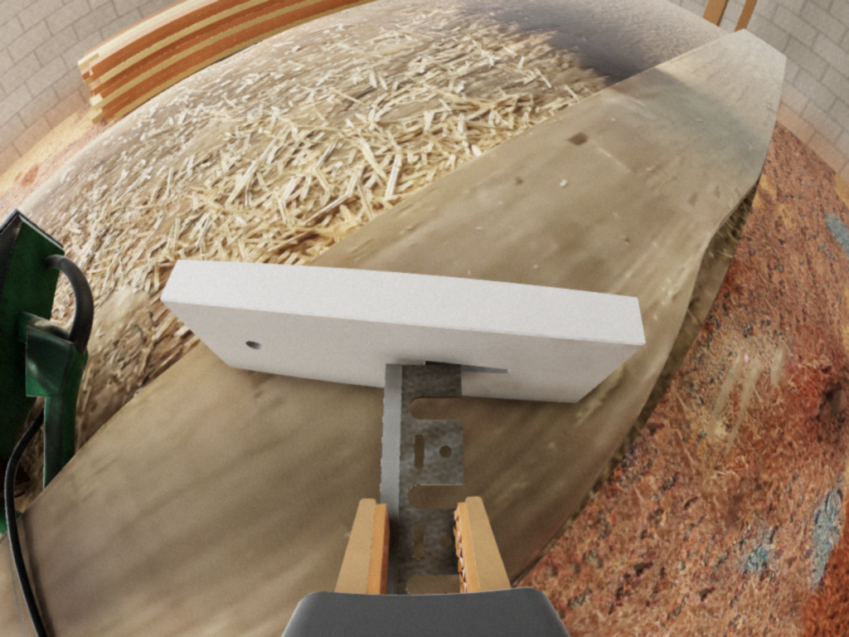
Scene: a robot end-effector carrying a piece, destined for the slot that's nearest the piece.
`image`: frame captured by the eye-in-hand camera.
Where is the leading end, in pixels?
(422, 365)
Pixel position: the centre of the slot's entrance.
(466, 368)
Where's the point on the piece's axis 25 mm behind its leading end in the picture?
(422, 441)
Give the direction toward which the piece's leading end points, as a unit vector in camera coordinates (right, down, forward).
[0.01, -0.88, 0.48]
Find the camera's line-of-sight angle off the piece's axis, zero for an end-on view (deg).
68.1
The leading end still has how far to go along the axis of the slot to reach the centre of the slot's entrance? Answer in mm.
2.6 mm
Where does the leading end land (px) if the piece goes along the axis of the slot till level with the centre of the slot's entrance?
(423, 358)
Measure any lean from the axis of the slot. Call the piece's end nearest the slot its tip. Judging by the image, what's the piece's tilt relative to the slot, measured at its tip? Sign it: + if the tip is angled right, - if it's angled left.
-5.3°
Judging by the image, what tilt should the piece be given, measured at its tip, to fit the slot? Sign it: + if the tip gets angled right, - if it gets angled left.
5.3°
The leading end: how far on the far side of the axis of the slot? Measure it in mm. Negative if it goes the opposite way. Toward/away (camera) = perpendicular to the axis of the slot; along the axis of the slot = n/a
-6.0
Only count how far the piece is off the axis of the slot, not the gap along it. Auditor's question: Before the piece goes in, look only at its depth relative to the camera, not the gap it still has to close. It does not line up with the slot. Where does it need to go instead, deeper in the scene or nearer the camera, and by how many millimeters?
Deeper in the scene, 6.0 mm
